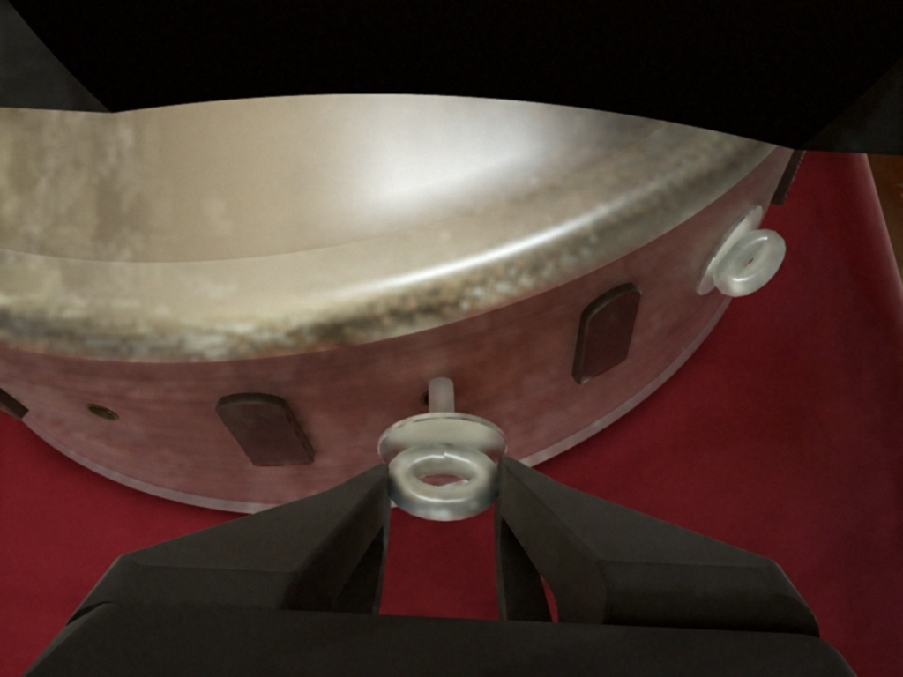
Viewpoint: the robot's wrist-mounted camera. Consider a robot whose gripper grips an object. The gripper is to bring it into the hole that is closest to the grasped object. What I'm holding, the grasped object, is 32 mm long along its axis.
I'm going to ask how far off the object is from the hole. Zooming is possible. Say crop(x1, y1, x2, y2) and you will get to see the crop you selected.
crop(340, 310, 550, 520)
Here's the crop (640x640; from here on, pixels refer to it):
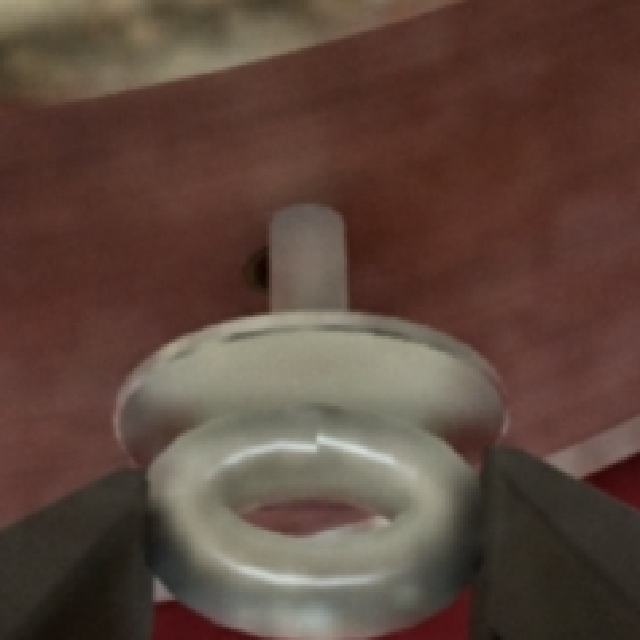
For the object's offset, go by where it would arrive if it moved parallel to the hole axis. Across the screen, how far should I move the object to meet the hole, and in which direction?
2 mm to the left
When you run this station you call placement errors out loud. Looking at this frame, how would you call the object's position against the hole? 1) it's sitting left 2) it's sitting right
2
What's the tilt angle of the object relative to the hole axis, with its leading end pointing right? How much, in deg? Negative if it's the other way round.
12
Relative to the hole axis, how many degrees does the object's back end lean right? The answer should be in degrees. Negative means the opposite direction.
-12
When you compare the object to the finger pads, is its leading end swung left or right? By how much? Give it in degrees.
Left, 4°
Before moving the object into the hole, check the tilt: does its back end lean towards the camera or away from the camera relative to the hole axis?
Towards
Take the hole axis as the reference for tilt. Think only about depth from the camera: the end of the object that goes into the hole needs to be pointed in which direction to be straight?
Toward the camera
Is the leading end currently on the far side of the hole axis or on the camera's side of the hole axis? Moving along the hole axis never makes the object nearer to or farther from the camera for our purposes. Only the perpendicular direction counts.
Camera's side
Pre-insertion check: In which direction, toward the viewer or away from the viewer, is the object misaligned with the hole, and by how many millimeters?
Toward the viewer, 8 mm
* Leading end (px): [307, 225]
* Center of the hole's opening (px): [292, 267]
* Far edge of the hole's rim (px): [298, 287]
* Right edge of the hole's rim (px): [331, 256]
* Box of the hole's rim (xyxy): [253, 245, 331, 289]
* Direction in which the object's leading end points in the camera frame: [-0.03, -0.80, 0.60]
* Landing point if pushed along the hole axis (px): [302, 210]
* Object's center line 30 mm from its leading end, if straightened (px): [418, 604]
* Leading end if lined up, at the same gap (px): [296, 282]
